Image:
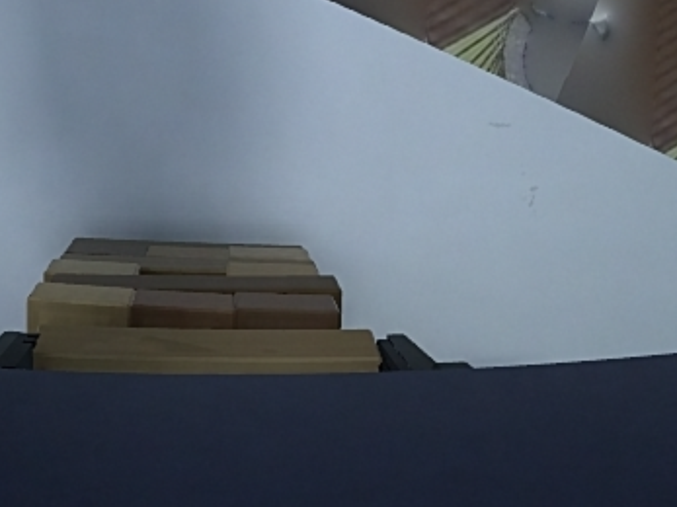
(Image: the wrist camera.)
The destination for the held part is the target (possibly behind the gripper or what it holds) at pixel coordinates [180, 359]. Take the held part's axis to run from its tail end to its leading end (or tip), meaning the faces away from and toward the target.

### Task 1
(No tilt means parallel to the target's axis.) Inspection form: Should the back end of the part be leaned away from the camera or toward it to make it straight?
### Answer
The back end should be leaned 8° toward the camera.
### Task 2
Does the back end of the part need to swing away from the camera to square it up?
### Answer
No
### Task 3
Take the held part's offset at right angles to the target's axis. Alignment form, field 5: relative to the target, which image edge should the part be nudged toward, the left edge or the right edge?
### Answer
Left edge
